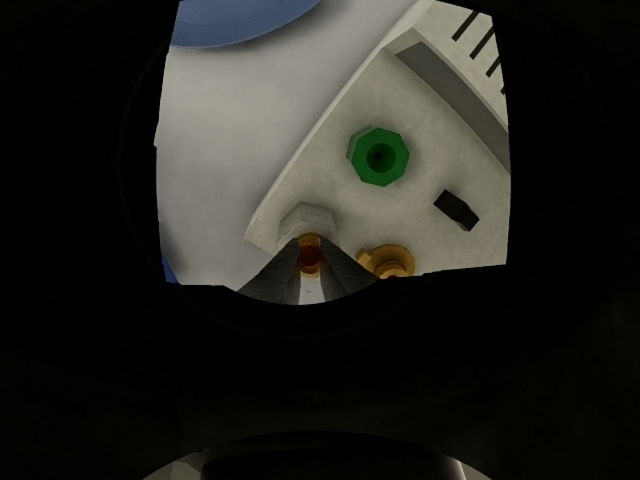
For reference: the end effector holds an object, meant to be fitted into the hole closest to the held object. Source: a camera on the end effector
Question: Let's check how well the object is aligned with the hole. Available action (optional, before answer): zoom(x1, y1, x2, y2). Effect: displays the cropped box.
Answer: zoom(260, 190, 360, 290)
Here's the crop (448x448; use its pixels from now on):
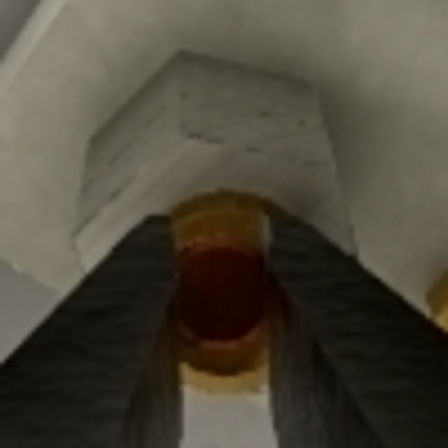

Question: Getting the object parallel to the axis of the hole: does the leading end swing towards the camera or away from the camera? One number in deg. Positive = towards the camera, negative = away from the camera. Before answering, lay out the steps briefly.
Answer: If it were straight, the object would be seen about 29° from end-on
It's seen about 6° from end-on
Its tail end leans 29 - 6 = 23° towards the camera, so its leading end points away from the camera
Answer: 23

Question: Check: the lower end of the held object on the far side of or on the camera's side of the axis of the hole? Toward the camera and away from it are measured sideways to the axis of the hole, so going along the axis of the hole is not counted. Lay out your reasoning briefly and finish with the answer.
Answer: Leading end at (219, 288), hole at (226, 323)
Gap along the axis ≈ 6.0 mm
Pushed straight in, it lands at (218, 262)
Its miss has a component of 61.2 px towards the camera
Scale that way ≈ 7.57 px/mm
Offset = 61.2 / 7.57 = 8.1 mm
Answer: Camera's side
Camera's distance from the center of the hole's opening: 15.0 cm
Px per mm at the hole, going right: 8.6
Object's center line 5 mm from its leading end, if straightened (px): (220, 310)
